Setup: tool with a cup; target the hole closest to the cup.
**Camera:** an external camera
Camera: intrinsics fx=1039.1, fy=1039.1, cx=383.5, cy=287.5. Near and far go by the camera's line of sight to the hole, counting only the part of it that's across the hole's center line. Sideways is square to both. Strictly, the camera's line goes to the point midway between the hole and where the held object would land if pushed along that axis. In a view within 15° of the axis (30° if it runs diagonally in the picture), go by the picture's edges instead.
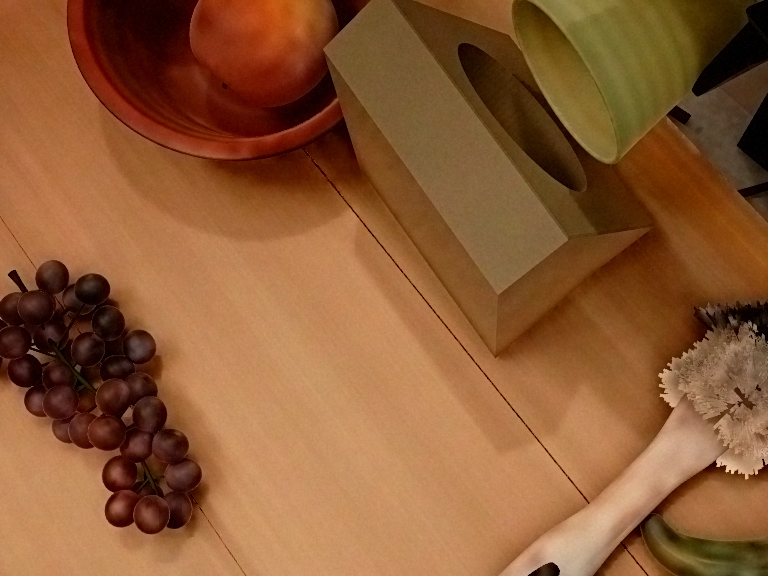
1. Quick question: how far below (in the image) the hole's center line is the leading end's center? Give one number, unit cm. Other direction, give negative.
-0.01
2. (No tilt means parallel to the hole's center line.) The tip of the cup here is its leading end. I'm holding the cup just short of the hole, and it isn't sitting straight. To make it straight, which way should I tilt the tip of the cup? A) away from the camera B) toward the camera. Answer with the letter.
A
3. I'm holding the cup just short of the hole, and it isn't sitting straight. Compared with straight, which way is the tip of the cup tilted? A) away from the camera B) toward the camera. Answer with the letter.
B
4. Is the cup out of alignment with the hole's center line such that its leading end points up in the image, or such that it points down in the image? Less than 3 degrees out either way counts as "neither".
Up
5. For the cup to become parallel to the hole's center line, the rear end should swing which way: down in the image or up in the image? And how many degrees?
Up, 9 degrees
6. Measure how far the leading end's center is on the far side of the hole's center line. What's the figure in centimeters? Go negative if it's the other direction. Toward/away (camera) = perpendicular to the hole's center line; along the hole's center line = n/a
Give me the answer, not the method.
-0.05
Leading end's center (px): [562, 82]
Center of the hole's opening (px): [524, 116]
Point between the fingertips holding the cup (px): [656, 31]
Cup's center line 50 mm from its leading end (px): [665, 19]
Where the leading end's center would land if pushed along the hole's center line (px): [523, 116]
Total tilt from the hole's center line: 27 degrees
